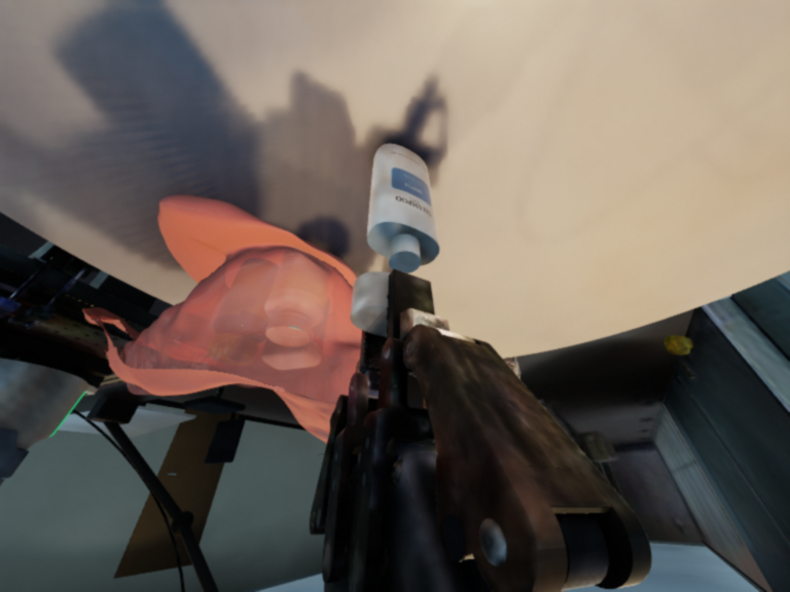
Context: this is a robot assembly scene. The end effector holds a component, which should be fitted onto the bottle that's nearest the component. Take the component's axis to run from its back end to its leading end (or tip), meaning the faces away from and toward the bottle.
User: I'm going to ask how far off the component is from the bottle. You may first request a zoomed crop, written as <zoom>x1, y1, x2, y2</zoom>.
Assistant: <zoom>330, 200, 460, 330</zoom>
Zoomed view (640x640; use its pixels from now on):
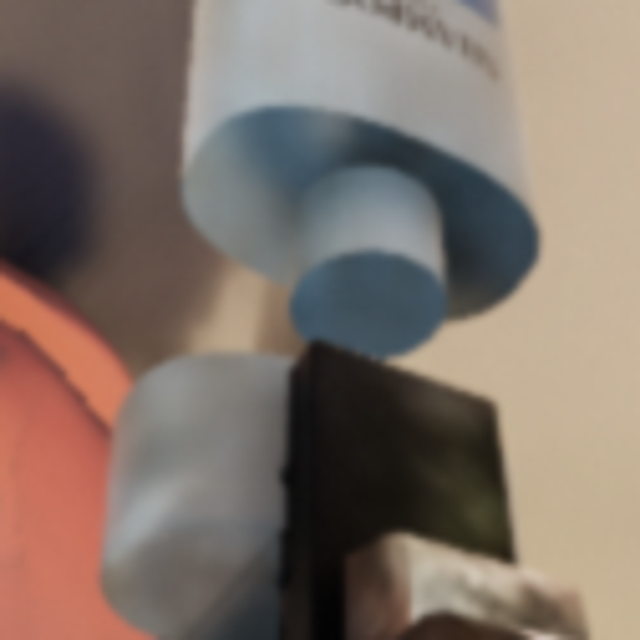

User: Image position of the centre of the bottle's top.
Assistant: (368, 309)

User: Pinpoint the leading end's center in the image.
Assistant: (318, 457)

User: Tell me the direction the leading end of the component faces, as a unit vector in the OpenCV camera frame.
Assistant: [-0.02, -0.79, 0.61]

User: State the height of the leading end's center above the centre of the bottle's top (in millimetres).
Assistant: 17 mm

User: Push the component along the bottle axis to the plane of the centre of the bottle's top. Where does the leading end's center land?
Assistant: (316, 344)

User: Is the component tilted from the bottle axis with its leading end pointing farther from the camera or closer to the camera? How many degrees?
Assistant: 0°

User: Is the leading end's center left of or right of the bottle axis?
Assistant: Left

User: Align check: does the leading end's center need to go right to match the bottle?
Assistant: Yes

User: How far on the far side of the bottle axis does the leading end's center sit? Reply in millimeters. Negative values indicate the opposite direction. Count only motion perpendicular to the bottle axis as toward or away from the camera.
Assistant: 6
